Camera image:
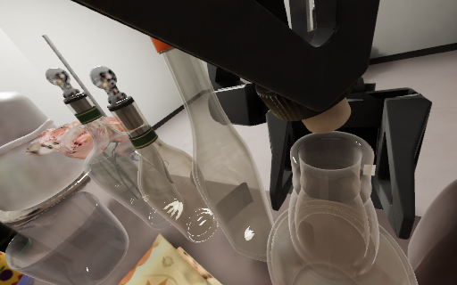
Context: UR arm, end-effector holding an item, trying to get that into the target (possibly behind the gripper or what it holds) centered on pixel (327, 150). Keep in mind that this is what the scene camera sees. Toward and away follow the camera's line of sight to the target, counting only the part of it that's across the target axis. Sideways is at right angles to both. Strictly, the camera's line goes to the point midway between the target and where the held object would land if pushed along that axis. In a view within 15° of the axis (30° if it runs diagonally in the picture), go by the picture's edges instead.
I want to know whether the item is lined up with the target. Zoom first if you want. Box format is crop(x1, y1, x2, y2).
crop(260, 70, 400, 210)
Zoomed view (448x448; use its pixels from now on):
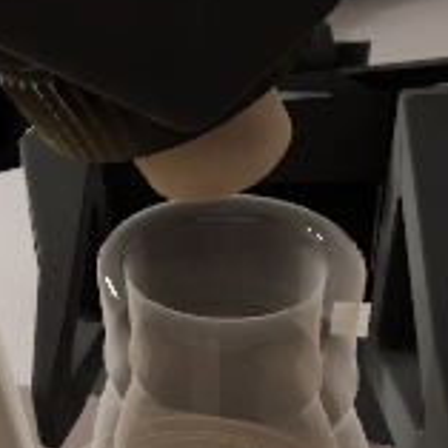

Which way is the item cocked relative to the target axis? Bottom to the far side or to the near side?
far side

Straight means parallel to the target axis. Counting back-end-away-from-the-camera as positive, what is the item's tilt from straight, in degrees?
-16 degrees

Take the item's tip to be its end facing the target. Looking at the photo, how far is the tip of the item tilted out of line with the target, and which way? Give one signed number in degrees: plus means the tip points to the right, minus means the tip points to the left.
19°

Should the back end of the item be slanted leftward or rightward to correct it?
It should be slanted rightward.
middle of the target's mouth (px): (217, 255)
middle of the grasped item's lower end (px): (216, 154)
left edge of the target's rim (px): (122, 254)
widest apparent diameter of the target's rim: 205 px
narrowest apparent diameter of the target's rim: 111 px
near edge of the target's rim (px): (217, 317)
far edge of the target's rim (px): (216, 206)
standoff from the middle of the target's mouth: 14.9 mm
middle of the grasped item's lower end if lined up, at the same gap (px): (215, 155)
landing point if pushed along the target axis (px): (217, 254)
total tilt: 24 deg
